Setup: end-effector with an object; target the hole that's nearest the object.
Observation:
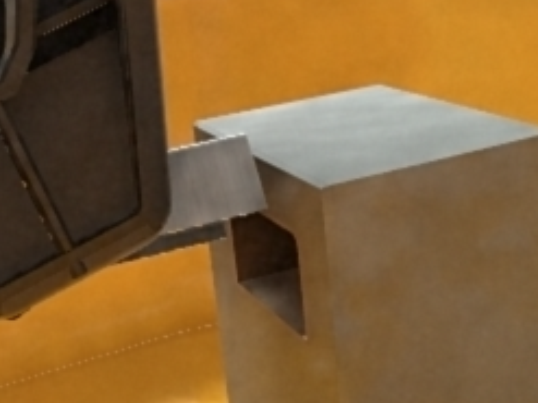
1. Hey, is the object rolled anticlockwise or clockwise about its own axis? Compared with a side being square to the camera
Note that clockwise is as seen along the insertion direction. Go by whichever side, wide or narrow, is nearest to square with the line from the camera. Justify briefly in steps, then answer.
Across its leading end, its midline runs from [224, 151] to [245, 224]
Square to the camera, that would run from [226, 150] to [244, 224]
So it's rolled about 9° anticlockwise
=> Anticlockwise
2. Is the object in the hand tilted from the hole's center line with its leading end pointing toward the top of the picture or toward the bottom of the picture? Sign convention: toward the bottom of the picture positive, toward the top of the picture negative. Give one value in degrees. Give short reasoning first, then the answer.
Leading end at [235, 187]
10 mm back along its center line: [115, 216]
If it were straight, that would be at [114, 213]
The difference has a component of 2.7 px toward the bottom of the picture
At about 12.89 px/mm, that's 2.7 / 12.89 = 0.2 mm
Its tail end leans asin(0.2 / 10) = 1° that way, so its leading end points toward the top of the picture
=> -1
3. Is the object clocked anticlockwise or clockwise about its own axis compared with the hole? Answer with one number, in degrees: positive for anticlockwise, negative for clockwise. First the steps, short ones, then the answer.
Across its leading end, its midline runs from [224, 151] to [245, 224]
Matched to the hole, that would run from [229, 150] to [240, 223]
So it's rolled about 25° anticlockwise
=> 25
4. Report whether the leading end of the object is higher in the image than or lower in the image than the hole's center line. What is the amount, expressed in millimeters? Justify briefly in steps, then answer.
Leading end at [235, 187], hole at [264, 261]
Gap along the axis ≈ 1.2 mm
Pushed straight in, it lands at [249, 184]
Its miss has a component of 78.2 px toward the top of the picture
Scale that way ≈ 12.47 px/mm
Offset = 78.2 / 12.47 = 6.3 mm
=> Higher, 6.3 mm
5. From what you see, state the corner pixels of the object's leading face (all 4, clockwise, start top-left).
[245, 130], [268, 208], [226, 238], [207, 170]
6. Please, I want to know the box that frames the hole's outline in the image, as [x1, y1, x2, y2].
[226, 191, 306, 340]
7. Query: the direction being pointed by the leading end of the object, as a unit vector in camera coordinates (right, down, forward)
[0.96, -0.21, 0.16]
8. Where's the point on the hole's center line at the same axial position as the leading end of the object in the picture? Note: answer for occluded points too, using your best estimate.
[250, 264]
